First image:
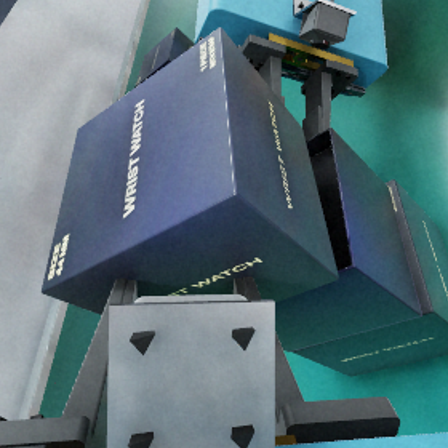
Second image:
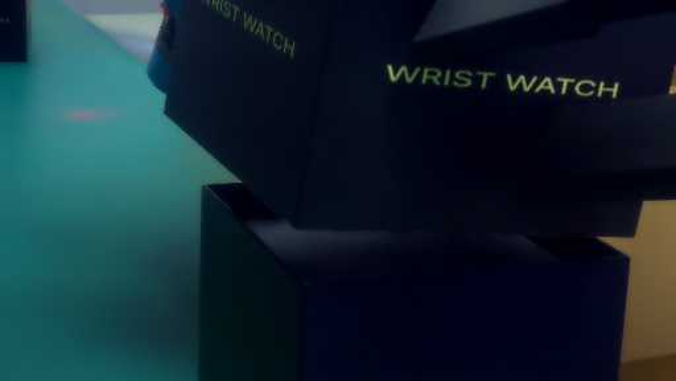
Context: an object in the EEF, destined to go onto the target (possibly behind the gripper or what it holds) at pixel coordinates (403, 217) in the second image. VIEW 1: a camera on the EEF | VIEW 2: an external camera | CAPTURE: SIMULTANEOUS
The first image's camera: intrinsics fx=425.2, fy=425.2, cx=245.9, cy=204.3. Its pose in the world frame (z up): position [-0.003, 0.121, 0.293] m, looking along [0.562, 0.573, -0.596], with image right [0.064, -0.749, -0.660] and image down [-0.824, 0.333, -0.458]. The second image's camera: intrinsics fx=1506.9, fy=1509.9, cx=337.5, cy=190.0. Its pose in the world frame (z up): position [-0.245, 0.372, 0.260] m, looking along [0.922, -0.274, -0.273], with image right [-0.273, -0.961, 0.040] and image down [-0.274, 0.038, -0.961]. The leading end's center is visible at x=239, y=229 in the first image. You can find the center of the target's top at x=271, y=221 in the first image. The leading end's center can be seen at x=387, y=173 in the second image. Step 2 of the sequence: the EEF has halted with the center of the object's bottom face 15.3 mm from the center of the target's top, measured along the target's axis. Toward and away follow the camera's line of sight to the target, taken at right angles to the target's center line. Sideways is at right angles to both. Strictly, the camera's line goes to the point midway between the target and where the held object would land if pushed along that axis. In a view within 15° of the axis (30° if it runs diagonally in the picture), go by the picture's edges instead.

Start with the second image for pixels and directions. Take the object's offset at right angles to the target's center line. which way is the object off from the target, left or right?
left
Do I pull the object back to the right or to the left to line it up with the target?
right
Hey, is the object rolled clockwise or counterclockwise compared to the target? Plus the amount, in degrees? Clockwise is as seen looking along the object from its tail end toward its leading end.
Counterclockwise, 4 deg
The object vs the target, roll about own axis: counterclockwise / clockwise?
Counterclockwise
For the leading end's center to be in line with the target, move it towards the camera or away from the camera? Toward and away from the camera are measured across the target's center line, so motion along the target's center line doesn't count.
Away
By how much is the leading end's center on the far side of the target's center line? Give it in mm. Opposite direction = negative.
-11.8
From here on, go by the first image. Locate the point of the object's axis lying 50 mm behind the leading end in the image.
x=173, y=180
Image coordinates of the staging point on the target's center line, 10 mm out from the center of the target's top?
x=259, y=213
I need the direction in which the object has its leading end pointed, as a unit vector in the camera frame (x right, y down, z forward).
[0.56, 0.46, 0.68]
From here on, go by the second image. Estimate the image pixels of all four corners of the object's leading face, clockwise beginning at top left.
x=162, y=114, x=456, y=131, x=636, y=238, x=294, y=230
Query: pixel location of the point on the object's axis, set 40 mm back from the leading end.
x=416, y=20
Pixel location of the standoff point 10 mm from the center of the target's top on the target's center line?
x=405, y=181
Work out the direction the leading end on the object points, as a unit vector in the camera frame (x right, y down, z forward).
[-0.17, 0.95, 0.27]
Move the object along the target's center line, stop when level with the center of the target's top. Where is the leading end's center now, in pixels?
x=384, y=230
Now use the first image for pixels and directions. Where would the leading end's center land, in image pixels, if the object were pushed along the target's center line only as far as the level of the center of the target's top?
x=258, y=241
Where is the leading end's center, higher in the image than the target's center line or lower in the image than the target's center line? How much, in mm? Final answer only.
Lower, 12.7 mm
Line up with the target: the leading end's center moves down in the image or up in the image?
Up
